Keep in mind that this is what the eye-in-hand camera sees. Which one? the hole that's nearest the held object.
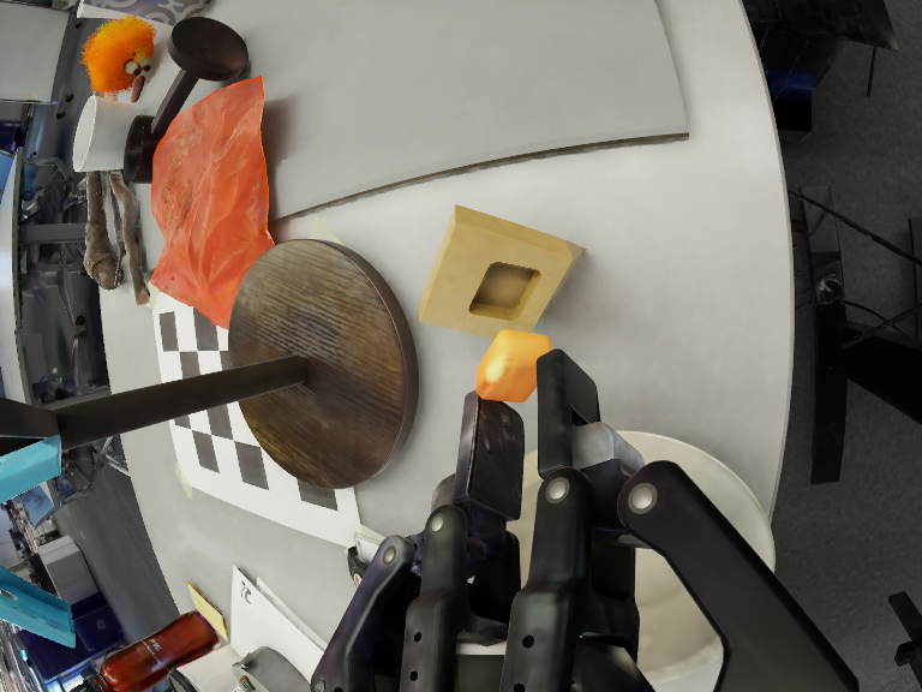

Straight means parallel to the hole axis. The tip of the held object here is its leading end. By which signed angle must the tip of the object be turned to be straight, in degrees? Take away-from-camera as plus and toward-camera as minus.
+5°
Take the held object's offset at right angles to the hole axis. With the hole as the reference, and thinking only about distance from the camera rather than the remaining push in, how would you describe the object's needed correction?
Further from the camera
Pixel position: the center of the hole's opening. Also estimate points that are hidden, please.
(504, 292)
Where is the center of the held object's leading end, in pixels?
(511, 351)
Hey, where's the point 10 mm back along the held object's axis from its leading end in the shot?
(514, 377)
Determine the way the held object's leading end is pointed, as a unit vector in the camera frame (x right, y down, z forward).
[-0.01, -0.75, 0.67]
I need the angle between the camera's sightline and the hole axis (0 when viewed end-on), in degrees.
37°
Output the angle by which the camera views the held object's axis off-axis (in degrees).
49°
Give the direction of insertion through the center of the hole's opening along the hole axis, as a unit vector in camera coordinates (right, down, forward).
[-0.01, -0.69, 0.72]
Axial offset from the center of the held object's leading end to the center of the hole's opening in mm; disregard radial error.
32.6 mm
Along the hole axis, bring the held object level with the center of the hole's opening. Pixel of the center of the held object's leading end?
(502, 287)
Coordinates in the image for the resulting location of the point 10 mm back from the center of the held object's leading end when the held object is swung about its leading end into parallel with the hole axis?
(514, 375)
